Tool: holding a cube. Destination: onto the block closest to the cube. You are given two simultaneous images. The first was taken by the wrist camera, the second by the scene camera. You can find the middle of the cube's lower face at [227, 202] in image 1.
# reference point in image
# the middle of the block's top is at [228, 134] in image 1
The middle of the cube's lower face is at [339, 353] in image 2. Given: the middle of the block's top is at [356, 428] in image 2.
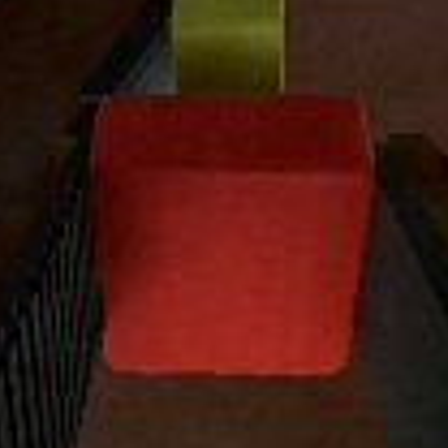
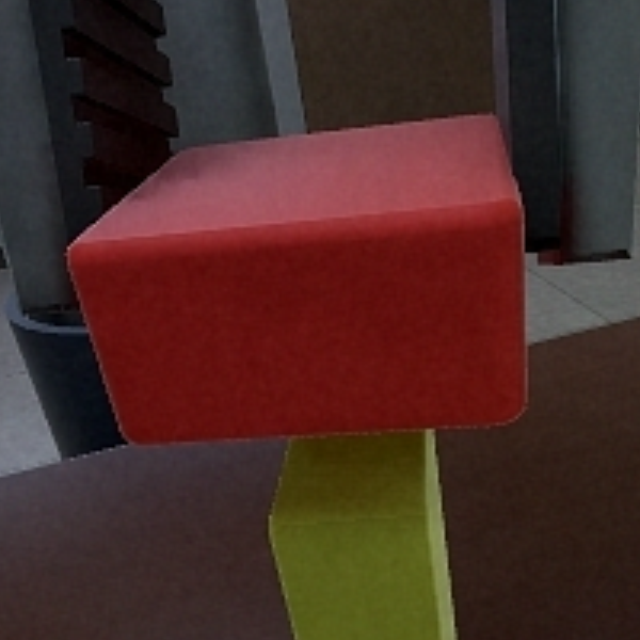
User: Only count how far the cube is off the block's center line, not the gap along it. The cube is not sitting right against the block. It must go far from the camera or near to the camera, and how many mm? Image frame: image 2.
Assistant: Far from the camera, by 3.3 mm.
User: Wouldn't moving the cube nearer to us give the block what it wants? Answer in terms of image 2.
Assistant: No
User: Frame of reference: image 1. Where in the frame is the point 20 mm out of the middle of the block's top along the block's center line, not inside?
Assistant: [226, 235]
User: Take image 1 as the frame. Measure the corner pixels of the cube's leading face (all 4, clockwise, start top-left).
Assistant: [96, 89], [367, 90], [336, 295], [114, 292]
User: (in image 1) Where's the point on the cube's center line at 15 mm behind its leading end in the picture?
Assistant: [228, 284]
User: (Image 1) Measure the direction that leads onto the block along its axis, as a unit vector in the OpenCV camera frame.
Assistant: [0.04, -0.77, 0.64]
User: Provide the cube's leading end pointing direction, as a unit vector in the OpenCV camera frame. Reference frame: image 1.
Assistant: [0.03, -0.77, 0.64]
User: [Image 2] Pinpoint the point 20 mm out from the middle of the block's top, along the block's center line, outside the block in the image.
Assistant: [323, 216]
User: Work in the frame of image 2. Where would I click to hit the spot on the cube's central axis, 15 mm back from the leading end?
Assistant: [312, 171]
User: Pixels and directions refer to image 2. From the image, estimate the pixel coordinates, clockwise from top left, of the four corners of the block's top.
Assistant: [303, 370], [427, 358], [428, 509], [262, 521]
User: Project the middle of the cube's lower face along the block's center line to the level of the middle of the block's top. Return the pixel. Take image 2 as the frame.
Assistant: [354, 447]
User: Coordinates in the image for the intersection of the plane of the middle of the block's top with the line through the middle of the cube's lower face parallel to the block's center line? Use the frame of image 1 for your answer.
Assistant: [228, 158]
